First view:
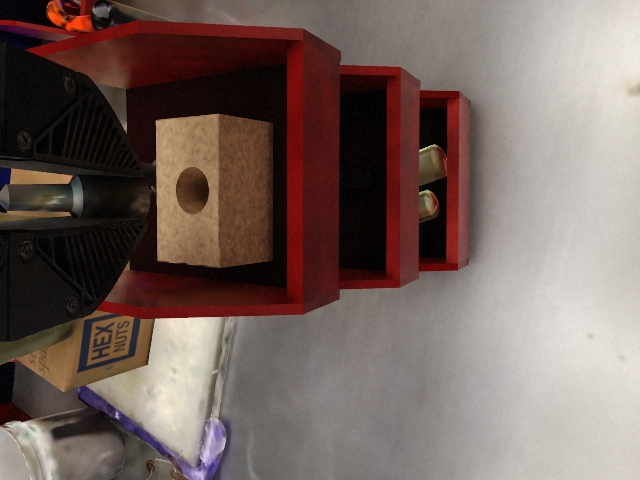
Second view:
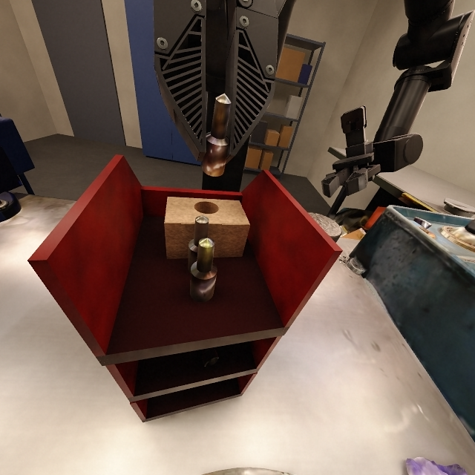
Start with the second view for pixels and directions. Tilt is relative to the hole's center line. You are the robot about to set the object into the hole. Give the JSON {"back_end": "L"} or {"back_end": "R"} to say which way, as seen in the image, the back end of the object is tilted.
{"back_end": "R"}

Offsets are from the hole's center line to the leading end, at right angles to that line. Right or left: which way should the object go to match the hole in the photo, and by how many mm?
Left, 2 mm

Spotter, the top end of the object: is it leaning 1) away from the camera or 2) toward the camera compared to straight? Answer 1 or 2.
2

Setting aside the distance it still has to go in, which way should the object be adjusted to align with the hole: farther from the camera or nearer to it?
Nearer

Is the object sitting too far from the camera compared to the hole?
Yes

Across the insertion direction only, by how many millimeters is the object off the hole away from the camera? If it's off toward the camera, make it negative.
+5 mm
